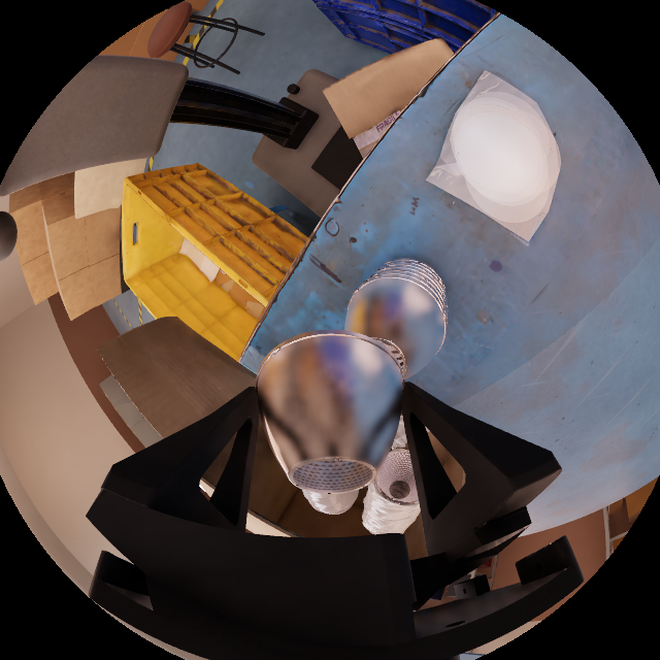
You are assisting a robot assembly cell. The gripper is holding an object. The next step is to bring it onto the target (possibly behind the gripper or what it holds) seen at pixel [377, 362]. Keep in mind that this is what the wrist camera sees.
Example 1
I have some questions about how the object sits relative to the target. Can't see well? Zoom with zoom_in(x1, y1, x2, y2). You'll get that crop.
zoom_in(220, 270, 460, 510)
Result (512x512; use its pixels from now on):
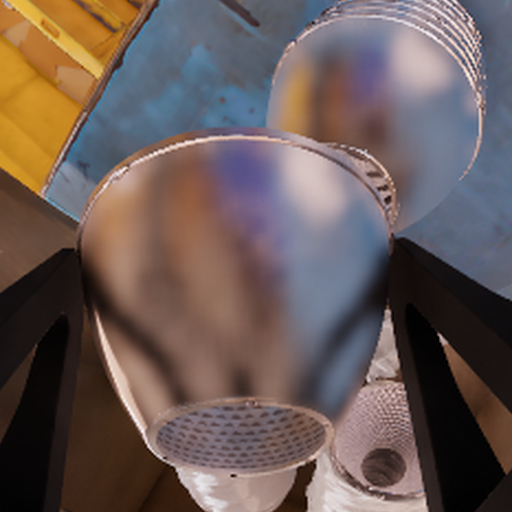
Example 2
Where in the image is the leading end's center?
(235, 262)
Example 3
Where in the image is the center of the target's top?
(336, 197)
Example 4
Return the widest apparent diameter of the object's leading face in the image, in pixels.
313
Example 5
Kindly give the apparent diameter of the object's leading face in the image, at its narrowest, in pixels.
227
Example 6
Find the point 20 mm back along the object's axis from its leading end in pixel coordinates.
(237, 332)
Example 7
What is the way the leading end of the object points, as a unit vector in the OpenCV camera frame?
[-0.02, -0.51, 0.86]
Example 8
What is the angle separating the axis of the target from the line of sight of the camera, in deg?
39
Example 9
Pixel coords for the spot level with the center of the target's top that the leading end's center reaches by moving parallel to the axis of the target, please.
(281, 191)
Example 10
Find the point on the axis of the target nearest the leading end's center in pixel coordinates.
(298, 273)
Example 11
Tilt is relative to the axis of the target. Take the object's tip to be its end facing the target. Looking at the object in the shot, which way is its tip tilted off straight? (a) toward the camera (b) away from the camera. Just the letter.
b
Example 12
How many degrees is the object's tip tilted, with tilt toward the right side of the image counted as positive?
-25°
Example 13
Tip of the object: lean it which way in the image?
Right
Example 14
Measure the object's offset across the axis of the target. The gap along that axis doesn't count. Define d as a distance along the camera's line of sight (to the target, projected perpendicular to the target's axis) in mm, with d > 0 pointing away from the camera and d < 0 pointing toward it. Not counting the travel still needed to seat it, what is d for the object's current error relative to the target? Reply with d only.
7
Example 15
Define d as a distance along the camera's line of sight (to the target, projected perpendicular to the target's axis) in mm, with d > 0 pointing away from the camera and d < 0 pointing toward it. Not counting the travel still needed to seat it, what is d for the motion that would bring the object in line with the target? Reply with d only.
-7
